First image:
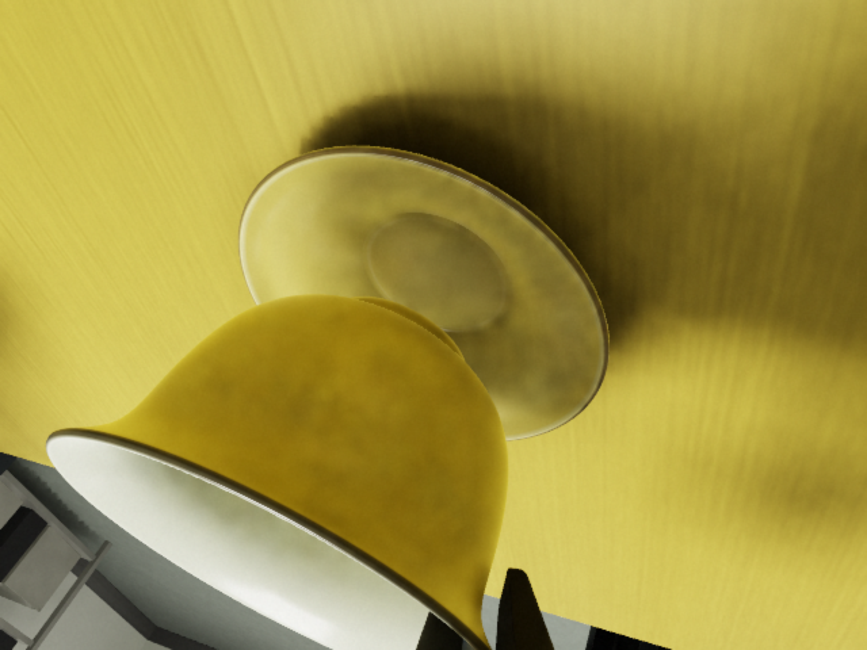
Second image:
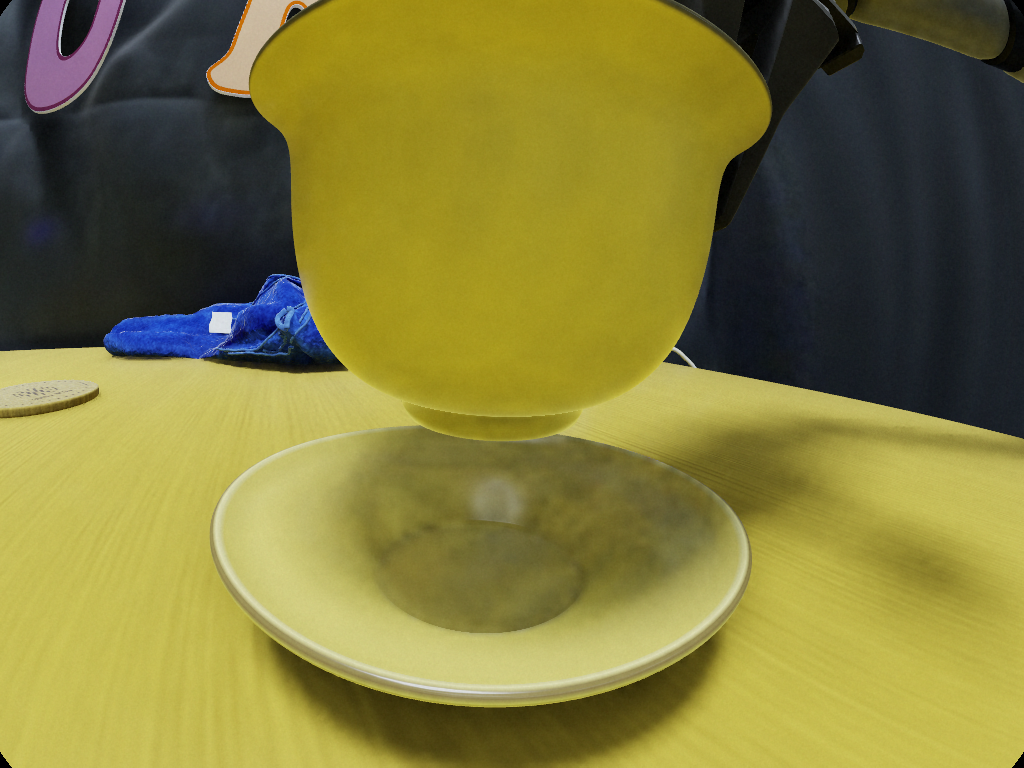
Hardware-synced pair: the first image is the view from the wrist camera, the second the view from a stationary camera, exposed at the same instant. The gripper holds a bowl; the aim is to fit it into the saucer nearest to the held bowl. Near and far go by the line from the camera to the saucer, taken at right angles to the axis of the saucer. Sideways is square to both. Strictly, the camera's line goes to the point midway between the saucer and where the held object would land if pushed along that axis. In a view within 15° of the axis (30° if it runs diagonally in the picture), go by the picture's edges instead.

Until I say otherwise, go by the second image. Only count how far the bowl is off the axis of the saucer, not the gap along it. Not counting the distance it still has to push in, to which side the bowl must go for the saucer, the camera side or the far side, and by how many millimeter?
To the camera side, 7.5 mm.
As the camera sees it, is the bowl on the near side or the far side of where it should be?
the far side
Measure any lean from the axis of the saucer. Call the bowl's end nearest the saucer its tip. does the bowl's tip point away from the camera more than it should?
yes
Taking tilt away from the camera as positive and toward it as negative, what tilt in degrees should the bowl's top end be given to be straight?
+6°
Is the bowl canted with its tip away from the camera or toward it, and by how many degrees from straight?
Tip away from the camera, 6°
